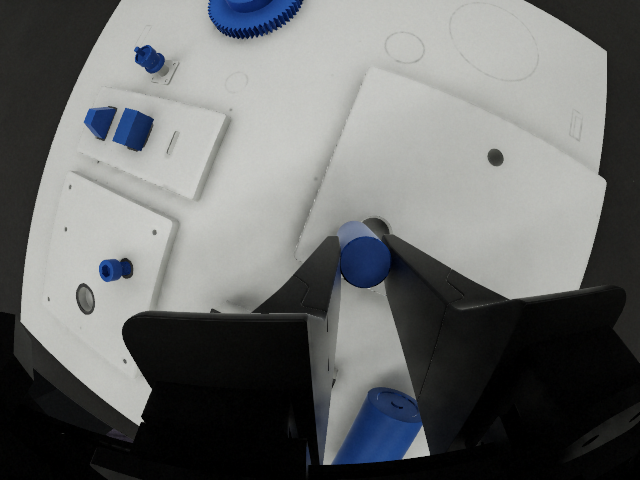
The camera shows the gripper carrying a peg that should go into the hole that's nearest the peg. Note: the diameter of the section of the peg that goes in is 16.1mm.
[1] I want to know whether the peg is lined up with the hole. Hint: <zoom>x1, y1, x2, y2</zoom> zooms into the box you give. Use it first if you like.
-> <zoom>300, 170, 430, 300</zoom>
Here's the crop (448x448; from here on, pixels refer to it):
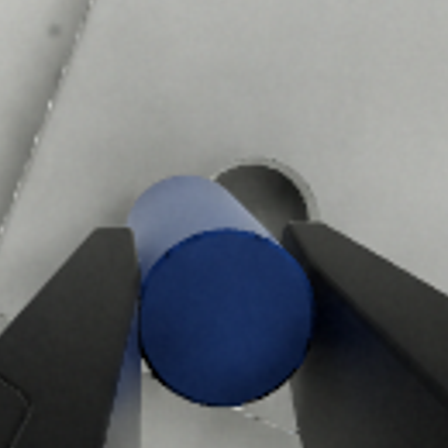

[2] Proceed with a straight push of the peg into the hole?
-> Not yet. Tilt the peg's back end 5.9 degrees left and 8.1 degrees up in the image, pivoting on its leading end. Shift the peg 9 mm right and 2 mm up in the image. Then guide it straight in.
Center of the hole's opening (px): (256, 220)
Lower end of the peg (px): (185, 235)
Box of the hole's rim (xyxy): [193, 158, 317, 283]
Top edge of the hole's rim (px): (255, 157)
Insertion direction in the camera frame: [0.13, -0.01, 0.99]
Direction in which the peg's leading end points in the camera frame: [0.02, -0.15, 0.99]
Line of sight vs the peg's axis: 9.6 degrees

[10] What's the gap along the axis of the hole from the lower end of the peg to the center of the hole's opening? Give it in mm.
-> Hard to tell from nearly end-on: roughly 0 to 8 mm. A side view would help.
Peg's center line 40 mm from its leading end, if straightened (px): (176, 237)
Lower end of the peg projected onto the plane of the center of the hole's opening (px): (186, 234)
